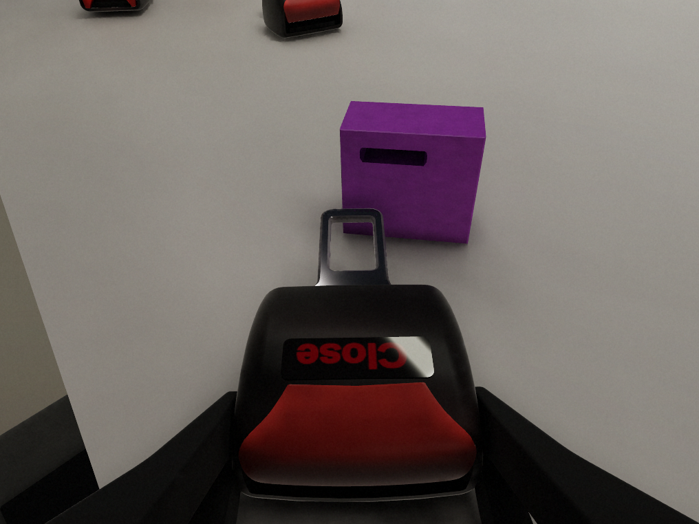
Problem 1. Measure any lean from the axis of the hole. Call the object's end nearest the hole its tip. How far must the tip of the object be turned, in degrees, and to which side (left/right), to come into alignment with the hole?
10 degrees, right

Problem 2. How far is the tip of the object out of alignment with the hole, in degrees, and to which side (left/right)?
10 degrees, left

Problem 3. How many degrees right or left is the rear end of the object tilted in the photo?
10° right.

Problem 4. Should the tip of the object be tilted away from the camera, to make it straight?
Yes

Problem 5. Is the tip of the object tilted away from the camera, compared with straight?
No

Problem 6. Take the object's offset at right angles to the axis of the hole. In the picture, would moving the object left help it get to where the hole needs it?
No

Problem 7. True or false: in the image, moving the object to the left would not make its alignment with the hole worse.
False

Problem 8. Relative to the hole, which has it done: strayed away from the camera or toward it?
away
